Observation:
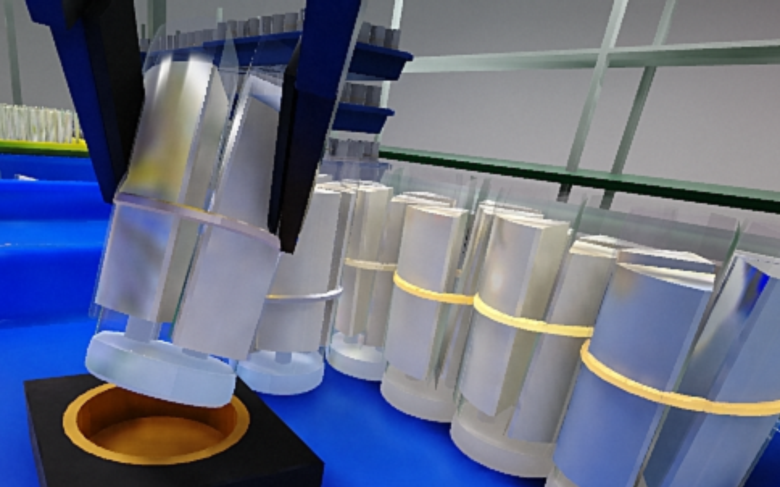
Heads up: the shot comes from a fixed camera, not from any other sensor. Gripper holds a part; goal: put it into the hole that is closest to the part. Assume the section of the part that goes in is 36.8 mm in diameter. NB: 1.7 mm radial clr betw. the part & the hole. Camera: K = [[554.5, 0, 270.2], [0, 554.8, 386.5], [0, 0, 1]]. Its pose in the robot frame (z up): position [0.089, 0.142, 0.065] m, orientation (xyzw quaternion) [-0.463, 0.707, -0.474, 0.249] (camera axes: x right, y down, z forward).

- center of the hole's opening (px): (159, 414)
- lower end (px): (158, 386)
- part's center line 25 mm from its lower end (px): (184, 288)
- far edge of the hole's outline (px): (159, 380)
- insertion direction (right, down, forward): [-0.09, 0.90, 0.43]
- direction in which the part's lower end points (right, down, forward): [-0.28, 0.96, 0.10]
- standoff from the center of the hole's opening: 7.7 mm
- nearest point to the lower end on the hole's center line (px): (159, 387)
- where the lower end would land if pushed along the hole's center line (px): (158, 413)
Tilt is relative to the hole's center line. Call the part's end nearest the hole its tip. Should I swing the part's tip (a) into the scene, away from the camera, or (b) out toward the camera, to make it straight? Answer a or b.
a
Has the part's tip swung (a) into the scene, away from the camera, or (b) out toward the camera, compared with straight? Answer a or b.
b
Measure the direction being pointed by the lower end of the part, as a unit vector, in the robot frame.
[-0.20, 0.32, -0.92]
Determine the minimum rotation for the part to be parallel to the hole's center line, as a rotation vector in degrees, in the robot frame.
[-19, -12, 0]
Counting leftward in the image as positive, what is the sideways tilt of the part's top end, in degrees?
-15°
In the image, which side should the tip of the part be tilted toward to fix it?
Right
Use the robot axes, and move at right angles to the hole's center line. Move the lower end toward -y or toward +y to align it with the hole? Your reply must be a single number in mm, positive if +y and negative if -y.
-0.1
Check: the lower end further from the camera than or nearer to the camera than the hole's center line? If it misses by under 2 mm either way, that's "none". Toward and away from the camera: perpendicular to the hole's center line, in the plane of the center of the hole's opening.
none
